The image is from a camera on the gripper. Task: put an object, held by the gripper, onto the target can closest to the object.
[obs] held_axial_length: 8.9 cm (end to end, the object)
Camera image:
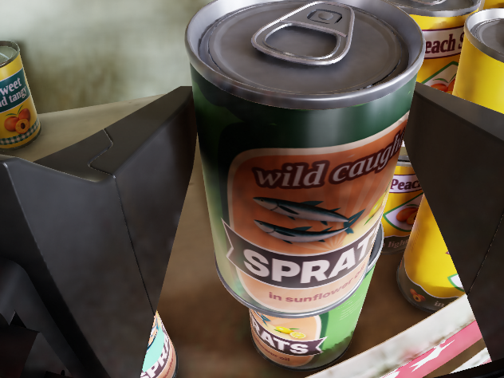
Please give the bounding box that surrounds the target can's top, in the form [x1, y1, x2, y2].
[240, 181, 383, 288]

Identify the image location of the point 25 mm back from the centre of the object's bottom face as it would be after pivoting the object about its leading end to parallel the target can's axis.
x=293, y=207

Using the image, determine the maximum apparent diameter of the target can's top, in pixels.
144

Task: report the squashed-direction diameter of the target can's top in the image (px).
107

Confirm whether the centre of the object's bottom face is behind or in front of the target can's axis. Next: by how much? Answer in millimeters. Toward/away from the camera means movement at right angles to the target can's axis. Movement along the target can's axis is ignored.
12.8 mm in front

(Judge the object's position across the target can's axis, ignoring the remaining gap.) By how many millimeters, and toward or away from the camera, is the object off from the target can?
12.8 mm toward the camera.

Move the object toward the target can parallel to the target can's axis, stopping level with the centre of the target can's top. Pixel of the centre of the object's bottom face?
x=291, y=255

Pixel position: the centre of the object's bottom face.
x=291, y=252

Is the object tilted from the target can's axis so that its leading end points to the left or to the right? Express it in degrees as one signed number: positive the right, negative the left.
-1

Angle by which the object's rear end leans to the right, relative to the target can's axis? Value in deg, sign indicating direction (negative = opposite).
1

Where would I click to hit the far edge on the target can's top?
x=314, y=180

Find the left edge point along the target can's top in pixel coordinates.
x=240, y=224

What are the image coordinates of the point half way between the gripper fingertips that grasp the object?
x=293, y=105

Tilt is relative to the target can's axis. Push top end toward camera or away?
away

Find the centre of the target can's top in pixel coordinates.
x=312, y=229
